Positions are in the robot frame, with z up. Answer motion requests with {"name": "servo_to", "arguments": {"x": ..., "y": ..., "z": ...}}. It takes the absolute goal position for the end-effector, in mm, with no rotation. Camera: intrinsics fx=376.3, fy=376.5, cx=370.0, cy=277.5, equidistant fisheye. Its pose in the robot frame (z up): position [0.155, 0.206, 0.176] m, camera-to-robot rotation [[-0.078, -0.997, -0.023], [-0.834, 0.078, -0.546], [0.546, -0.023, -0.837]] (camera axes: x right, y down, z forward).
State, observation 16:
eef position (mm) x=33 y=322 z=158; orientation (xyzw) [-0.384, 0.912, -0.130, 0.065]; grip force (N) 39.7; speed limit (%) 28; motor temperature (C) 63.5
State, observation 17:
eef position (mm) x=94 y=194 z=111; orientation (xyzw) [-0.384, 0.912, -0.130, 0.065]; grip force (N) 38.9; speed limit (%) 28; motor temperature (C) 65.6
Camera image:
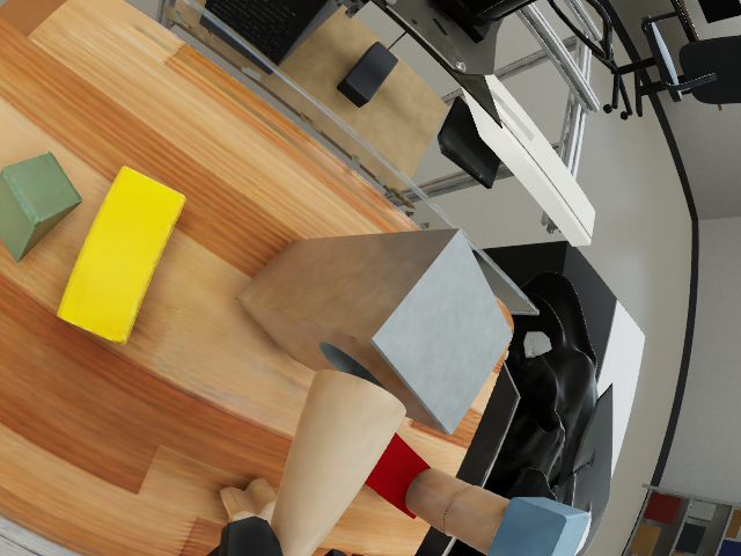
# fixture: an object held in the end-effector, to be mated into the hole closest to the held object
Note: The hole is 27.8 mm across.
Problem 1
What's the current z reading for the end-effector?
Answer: 111
